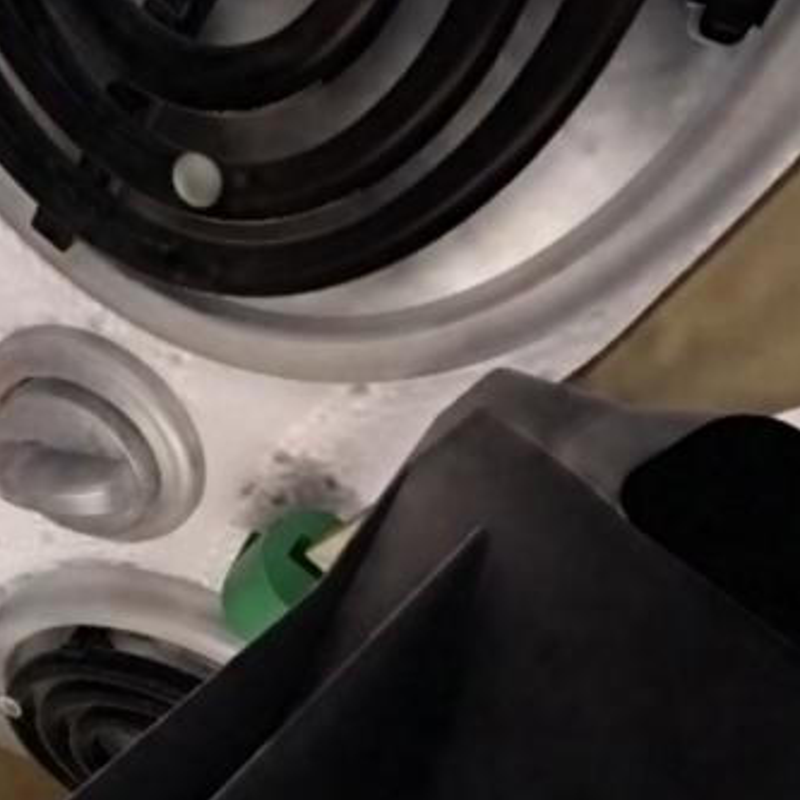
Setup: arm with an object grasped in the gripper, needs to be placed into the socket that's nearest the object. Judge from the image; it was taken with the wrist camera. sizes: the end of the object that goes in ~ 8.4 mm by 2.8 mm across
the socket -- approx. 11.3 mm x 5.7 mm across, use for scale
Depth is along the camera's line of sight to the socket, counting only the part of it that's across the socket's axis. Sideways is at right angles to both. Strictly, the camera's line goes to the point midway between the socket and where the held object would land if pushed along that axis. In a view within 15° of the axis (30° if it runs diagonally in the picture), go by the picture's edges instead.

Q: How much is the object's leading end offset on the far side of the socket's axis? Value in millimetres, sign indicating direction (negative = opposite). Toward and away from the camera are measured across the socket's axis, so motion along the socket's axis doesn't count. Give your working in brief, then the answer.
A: Leading end at (323, 562), socket at (318, 563)
Gap along the axis ≈ 1.4 mm
Pushed straight in, it lands at (320, 564)
Its miss has a component of 0.5 px to the far side
Scale that way ≈ 4.7 px/mm
Offset = 0.5 / 4.7 = 0.1 mm
=> 0.1
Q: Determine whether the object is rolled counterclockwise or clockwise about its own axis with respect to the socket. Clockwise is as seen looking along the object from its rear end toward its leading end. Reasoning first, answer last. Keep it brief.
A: Across its leading end, its midline runs from (308, 547) to (338, 577)
Matched to the socket, that would run from (307, 548) to (339, 575)
So it's rolled about 6° clockwise
=> Clockwise
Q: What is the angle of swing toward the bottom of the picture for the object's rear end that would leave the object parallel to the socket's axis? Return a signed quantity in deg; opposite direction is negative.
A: -3
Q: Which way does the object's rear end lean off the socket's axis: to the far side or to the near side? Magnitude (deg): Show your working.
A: If it were straight, the object would be seen about 32° from end-on
It's seen about 25° from end-on
Its rear end leans 32 - 25 = 7° to the near side, so its leading end points to the far side
=> Near side, 7 degrees
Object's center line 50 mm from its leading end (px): (493, 470)
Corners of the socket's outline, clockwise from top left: (302, 532), (349, 570), (335, 594), (286, 555)
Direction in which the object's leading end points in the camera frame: [-0.37, 0.32, 0.87]
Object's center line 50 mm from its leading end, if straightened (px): (510, 423)
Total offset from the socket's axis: 0.4 mm
